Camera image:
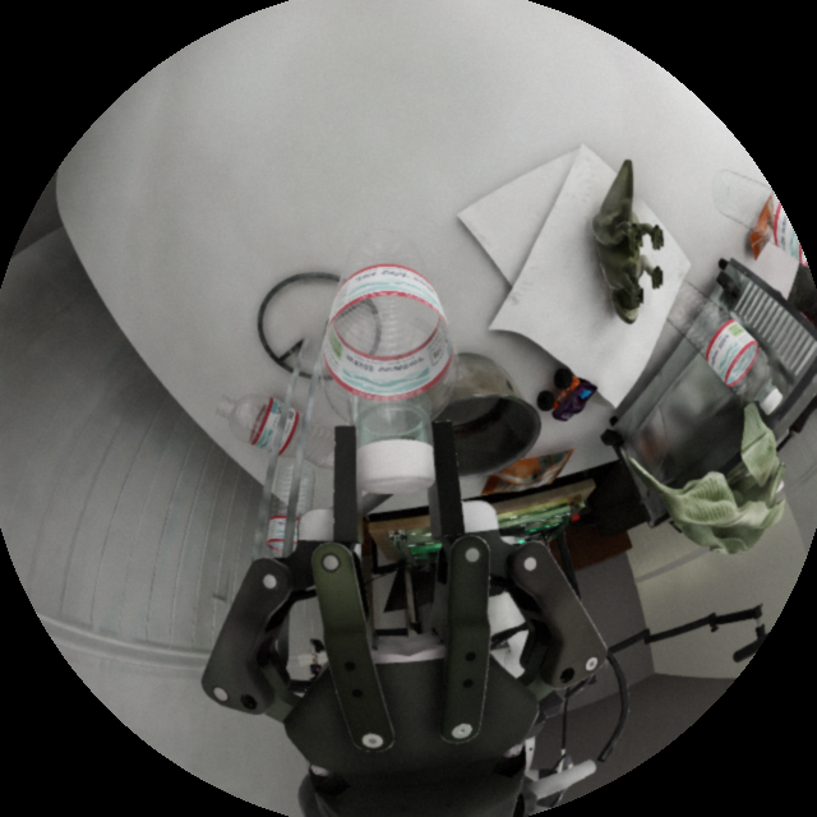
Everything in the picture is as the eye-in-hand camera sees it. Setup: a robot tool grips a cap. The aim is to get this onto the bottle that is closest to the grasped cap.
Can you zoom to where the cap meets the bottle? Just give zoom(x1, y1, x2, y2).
zoom(310, 360, 470, 520)
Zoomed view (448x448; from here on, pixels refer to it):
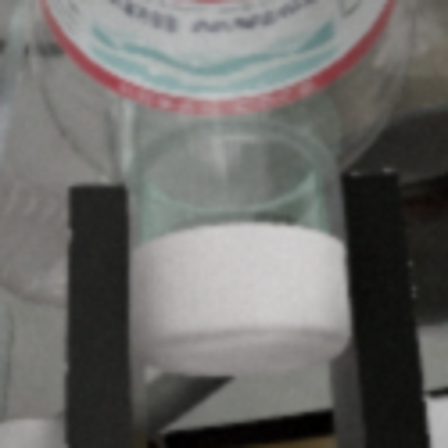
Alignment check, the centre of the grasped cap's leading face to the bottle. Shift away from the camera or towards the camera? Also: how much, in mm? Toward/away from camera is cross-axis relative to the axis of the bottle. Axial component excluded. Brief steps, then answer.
Leading end at (237, 266), bottle at (231, 198)
Gap along the axis ≈ 10.6 mm
Pushed straight on, it lands at (233, 198)
Its miss has a component of 0.5 px away from the camera
Scale that way ≈ 4.76 px/mm
Offset = 0.5 / 4.76 = 0.1 mm
Answer: Towards, 0.1 mm
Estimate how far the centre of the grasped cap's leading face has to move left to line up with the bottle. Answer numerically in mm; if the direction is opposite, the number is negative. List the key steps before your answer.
Leading end at (237, 266), bottle at (231, 198)
Gap along the axis ≈ 10.6 mm
Pushed straight on, it lands at (233, 198)
Its miss has a component of 1.6 px right
Scale that way ≈ 7.69 px/mm
Offset = 1.6 / 7.69 = 0.2 mm
Answer: 0.2
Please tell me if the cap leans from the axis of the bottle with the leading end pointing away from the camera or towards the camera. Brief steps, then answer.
If it were straight, the cap would be seen about 56° from end-on
It's seen about 71° from end-on
Its tail end leans 71 - 56 = 15° away from the camera, so its leading end points towards the camera
Answer: Towards
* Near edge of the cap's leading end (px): (234, 224)
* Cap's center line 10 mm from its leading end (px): (241, 345)
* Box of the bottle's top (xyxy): [122, 122, 337, 259]
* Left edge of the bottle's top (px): (122, 203)
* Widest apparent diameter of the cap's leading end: 226 px
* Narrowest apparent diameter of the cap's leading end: 74 px
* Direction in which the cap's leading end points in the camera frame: [-0.07, -0.88, 0.47]
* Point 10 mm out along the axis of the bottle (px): (235, 261)
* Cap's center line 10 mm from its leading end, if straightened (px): (241, 337)
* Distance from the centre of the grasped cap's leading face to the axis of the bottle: 0.2 mm
